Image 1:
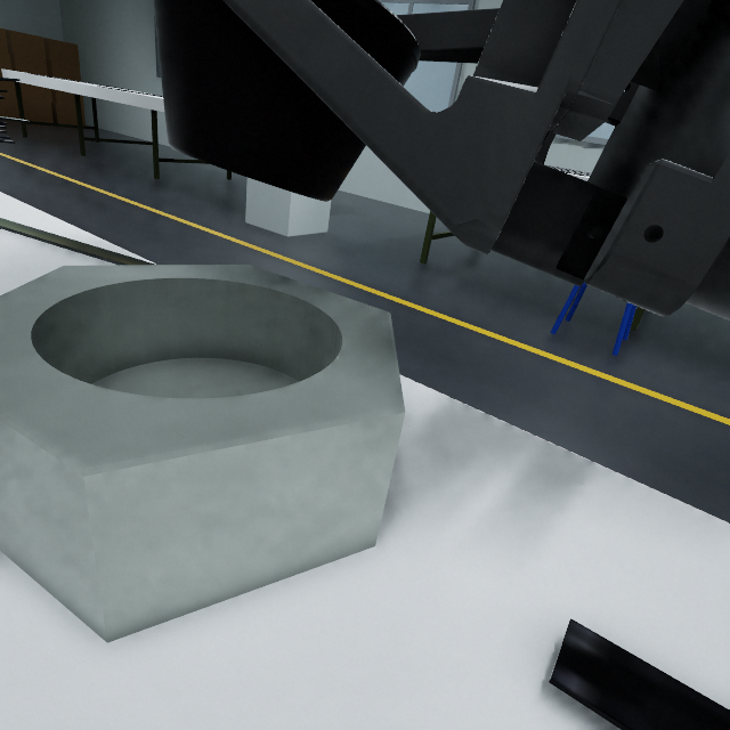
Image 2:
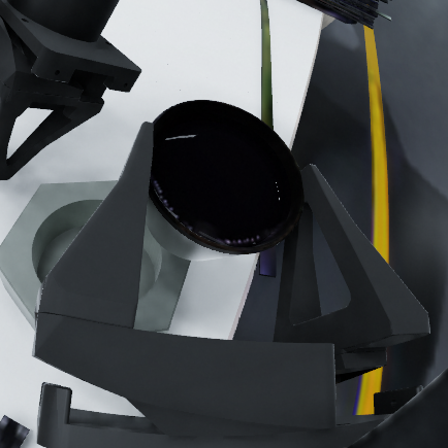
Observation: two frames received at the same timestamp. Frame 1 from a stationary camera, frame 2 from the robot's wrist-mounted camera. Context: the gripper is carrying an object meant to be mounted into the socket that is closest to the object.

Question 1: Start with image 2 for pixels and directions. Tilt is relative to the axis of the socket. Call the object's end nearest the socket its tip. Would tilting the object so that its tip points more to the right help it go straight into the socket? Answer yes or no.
yes

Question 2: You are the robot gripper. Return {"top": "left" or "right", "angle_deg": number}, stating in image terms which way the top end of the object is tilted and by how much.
{"top": "right", "angle_deg": 9.7}

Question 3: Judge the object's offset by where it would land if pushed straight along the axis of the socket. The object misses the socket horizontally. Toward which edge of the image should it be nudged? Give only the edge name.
left

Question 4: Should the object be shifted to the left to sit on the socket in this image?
Yes

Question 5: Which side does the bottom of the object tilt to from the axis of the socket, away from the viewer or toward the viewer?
away

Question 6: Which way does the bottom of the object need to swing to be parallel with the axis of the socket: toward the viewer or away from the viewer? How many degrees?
toward, 7.3°

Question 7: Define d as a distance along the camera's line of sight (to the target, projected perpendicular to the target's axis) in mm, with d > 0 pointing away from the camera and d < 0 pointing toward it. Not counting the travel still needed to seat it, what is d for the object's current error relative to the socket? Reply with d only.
12.7

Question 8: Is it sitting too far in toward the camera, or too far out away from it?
Too far out away from it
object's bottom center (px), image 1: (253, 175)
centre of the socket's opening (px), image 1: (202, 323)
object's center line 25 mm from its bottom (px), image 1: (277, 75)
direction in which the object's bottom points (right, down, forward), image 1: [-0.32, 0.89, 0.32]
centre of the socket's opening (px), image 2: (96, 251)
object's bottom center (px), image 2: (191, 215)
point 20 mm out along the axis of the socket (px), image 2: (97, 229)
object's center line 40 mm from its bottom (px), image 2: (228, 168)
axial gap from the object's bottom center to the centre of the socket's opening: 27.2 mm
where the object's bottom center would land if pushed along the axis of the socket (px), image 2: (180, 246)
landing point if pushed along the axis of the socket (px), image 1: (249, 272)

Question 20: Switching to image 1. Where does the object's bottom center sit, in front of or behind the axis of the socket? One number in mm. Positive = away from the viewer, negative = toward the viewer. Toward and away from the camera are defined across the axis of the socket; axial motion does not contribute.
39.4

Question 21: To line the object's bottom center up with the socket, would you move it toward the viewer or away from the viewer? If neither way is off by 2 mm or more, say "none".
toward
